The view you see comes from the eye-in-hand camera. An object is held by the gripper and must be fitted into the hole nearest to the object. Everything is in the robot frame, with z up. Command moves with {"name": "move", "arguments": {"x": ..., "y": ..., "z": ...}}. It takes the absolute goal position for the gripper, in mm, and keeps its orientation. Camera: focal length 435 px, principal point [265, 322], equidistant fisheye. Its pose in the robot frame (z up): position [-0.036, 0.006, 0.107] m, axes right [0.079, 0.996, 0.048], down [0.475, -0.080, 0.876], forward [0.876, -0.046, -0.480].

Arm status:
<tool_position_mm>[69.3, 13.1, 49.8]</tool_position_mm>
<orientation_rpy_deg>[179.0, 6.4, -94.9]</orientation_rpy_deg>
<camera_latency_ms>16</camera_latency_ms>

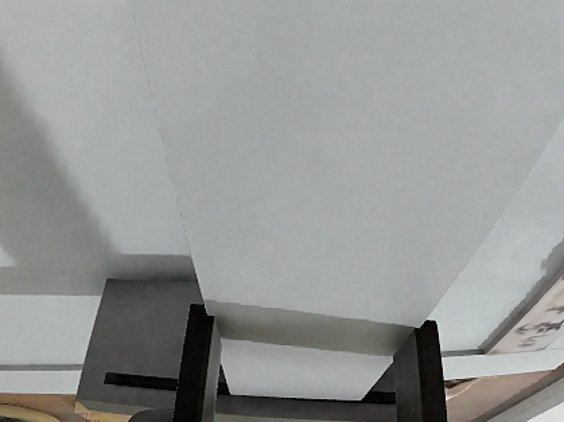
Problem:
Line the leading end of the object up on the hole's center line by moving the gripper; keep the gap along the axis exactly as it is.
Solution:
{"name": "move", "arguments": {"x": 71.4, "y": 34.3, "z": 52.5}}
